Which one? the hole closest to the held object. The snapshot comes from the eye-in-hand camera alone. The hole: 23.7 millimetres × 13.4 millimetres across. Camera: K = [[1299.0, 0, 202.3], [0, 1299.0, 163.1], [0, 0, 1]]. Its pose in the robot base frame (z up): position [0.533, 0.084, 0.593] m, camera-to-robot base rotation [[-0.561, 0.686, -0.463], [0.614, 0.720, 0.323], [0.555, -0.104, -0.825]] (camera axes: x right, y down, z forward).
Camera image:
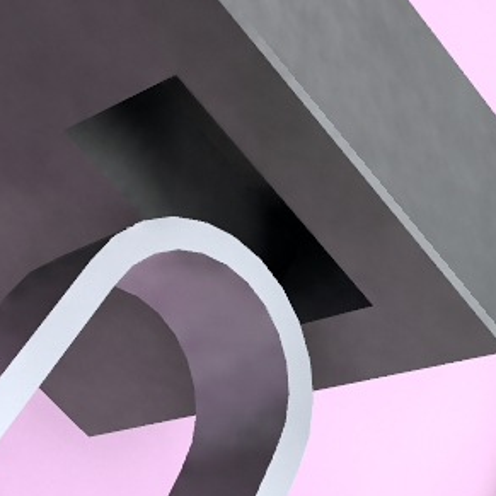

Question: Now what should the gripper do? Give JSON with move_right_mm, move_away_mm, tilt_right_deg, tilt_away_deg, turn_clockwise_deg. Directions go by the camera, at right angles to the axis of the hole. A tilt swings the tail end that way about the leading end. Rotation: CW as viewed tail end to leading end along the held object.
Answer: {"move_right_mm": -2.2, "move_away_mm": 2.8, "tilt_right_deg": 1, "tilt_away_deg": -1, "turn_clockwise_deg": 2}
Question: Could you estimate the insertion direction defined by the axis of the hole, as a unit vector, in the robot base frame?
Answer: [-0.97, 0.00, -0.23]
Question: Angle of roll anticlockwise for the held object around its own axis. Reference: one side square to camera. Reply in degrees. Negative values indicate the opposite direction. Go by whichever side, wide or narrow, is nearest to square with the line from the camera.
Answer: -25
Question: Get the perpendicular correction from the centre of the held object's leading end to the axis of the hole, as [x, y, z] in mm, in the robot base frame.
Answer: [0.8, -0.6, -3.4]
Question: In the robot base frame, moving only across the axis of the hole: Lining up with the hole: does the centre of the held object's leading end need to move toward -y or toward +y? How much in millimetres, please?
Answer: 0.6 mm -y
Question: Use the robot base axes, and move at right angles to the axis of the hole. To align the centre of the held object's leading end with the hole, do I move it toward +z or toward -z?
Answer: -z
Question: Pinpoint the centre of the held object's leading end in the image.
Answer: (215, 276)
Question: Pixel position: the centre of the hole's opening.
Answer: (216, 217)
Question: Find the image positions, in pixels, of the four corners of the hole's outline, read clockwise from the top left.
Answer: (63, 130), (175, 74), (373, 305), (251, 337)
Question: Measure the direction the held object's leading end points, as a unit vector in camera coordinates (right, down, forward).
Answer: [0.43, -0.64, 0.63]
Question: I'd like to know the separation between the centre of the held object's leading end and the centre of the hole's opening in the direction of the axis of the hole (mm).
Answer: 6.9
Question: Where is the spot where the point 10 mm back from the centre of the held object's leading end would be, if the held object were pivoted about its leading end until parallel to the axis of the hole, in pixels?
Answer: (153, 382)
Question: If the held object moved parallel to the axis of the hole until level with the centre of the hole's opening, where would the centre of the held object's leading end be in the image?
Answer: (253, 211)
